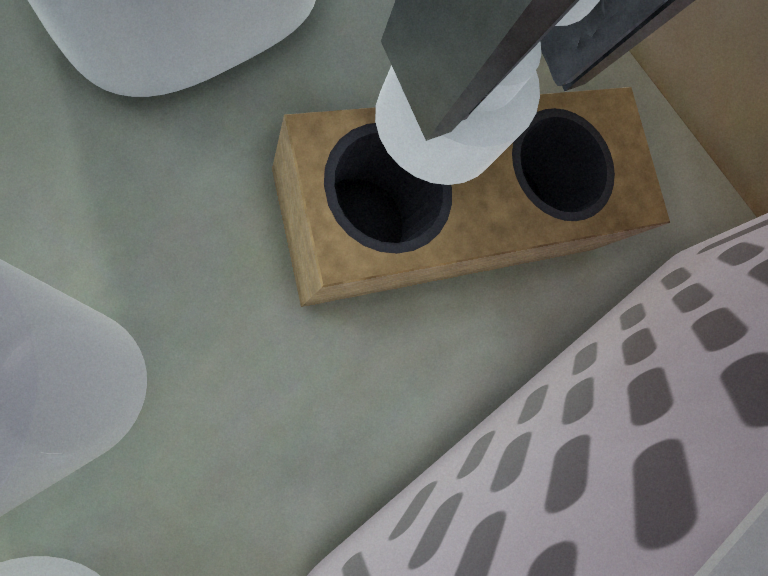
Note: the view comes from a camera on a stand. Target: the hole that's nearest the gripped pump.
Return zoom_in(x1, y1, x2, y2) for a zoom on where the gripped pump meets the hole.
zoom_in(200, 0, 530, 330)
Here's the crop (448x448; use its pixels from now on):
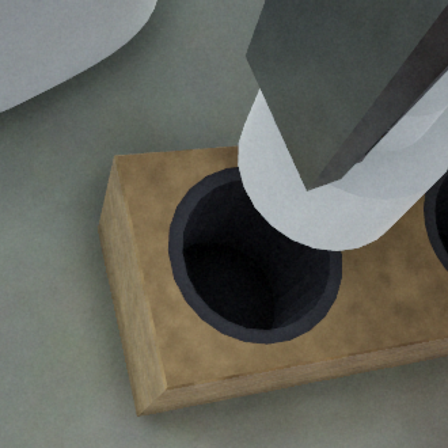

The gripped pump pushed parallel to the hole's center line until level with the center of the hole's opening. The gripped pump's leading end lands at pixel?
[266, 237]

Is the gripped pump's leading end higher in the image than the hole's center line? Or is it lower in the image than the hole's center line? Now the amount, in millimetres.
Higher, 3.2 mm

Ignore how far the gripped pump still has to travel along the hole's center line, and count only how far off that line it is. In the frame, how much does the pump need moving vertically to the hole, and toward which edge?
3.2 mm, toward the bottom edge

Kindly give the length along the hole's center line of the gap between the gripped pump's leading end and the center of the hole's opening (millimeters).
26.1 mm

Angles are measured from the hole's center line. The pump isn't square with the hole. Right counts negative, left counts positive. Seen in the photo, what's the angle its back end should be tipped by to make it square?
-3°

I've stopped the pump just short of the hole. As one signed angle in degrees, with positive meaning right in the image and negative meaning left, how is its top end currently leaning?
-3°

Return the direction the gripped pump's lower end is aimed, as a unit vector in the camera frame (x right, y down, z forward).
[-0.24, 0.25, 0.94]

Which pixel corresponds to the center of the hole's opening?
[258, 253]

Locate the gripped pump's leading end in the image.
[323, 169]

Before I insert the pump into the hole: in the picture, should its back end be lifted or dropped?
Dropped

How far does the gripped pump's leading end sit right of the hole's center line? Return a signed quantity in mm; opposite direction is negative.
1.5

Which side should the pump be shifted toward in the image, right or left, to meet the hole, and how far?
Left, 1.5 mm

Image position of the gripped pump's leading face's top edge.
[319, 92]

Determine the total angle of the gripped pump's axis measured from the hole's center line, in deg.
6 degrees
